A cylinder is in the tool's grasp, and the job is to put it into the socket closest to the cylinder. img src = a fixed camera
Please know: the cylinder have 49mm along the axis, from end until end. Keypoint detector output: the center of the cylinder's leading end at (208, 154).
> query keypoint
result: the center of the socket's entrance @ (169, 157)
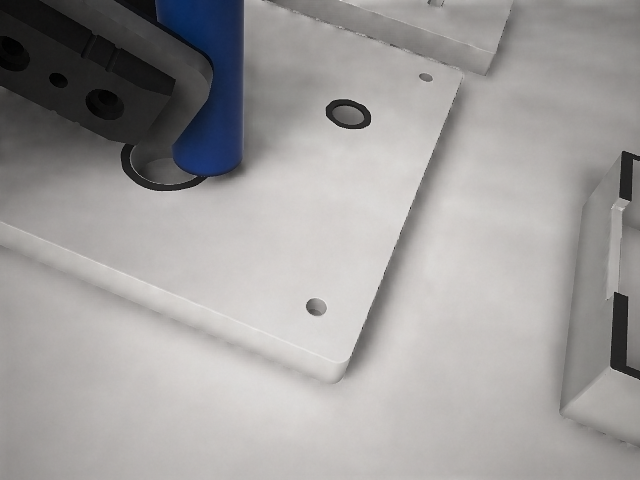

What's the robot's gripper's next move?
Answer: Swing the cylinder's rear end 3.2° to the right, pivoting on its lower end. Shift the cylinder 9 mm to the left and 2 mm further from the camera. Then guide it straight in.

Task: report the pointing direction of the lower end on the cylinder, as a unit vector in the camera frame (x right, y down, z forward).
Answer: [-0.10, 0.66, 0.75]

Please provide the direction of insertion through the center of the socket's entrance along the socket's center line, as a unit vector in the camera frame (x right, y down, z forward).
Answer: [-0.16, 0.64, 0.76]

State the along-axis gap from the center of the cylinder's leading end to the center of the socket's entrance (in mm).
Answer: 3

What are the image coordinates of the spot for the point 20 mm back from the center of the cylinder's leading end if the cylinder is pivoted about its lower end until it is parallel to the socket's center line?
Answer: (210, 81)

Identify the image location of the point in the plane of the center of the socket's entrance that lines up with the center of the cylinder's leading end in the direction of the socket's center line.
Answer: (208, 162)
